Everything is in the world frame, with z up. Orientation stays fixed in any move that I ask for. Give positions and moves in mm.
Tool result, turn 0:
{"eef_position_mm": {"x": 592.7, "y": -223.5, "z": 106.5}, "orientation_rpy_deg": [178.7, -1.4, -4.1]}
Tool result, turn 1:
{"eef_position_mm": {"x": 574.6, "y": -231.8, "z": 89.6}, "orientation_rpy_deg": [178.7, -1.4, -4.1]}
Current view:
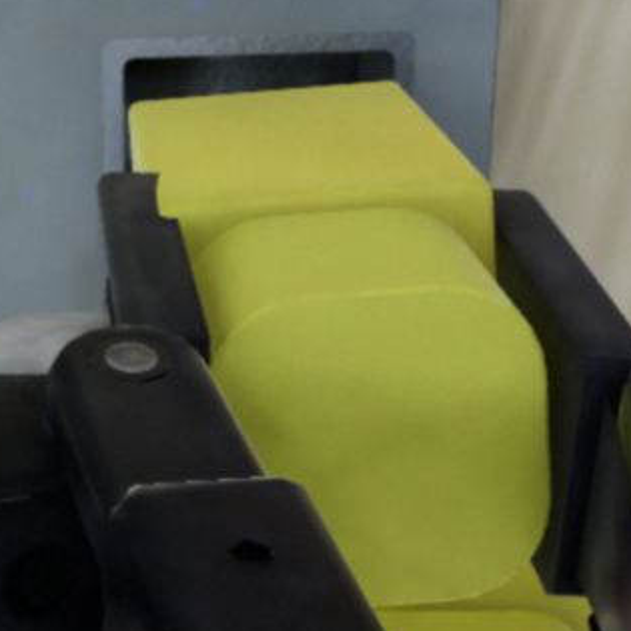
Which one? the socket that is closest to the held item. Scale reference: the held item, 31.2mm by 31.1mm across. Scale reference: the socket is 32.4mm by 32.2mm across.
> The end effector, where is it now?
{"x": 574.6, "y": -231.8, "z": 89.6}

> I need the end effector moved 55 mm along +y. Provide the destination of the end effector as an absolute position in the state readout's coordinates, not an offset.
{"x": 574.6, "y": -176.8, "z": 89.6}
